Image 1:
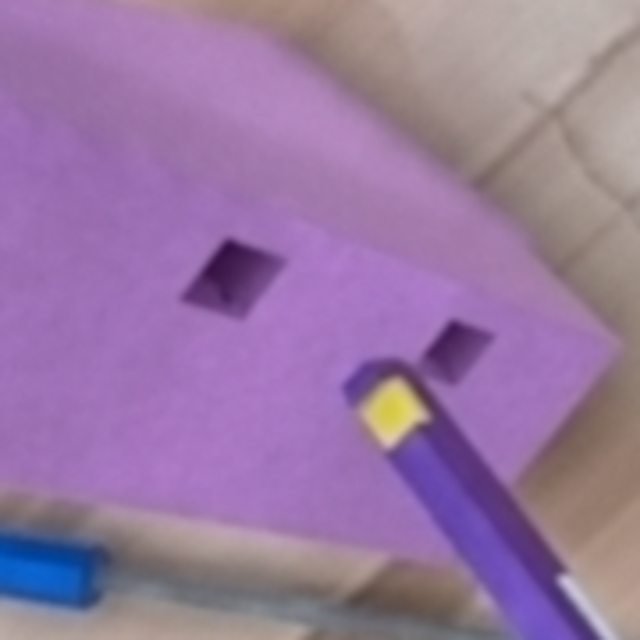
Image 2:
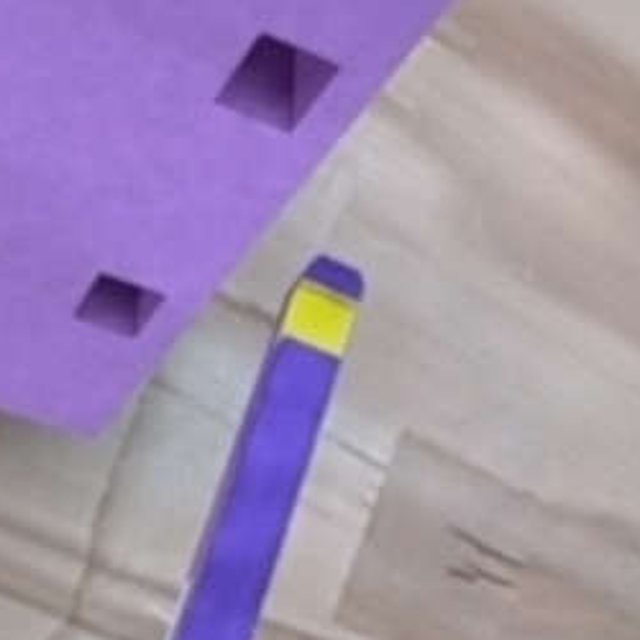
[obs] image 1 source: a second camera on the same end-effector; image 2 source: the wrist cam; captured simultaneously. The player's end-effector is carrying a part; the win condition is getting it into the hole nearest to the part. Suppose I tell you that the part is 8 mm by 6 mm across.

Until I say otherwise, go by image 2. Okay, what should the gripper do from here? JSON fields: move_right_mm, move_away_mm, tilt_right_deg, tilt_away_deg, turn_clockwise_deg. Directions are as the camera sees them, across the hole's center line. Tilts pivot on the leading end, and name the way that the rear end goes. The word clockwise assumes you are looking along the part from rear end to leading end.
{"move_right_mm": -6.4, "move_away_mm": -1.1, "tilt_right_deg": 15, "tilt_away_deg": -9, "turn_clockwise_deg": 9}
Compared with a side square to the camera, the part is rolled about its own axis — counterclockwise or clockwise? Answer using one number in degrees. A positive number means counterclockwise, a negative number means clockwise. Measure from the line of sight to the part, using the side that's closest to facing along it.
-10.4
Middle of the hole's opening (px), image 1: (234, 279)
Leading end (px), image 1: (367, 369)
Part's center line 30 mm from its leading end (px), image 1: (519, 570)
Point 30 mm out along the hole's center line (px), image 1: (361, 429)
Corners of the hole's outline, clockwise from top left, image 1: (225, 235), (290, 259), (243, 321), (176, 300)
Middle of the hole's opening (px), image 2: (276, 84)
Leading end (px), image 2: (330, 274)
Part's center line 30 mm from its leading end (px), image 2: (236, 553)
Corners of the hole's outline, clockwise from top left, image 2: (261, 30), (343, 66), (290, 134), (212, 102)
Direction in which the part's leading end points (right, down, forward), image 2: [0.31, -0.85, 0.43]
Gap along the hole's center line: 27 mm
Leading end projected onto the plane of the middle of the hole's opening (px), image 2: (332, 93)
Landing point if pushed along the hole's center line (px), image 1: (253, 238)
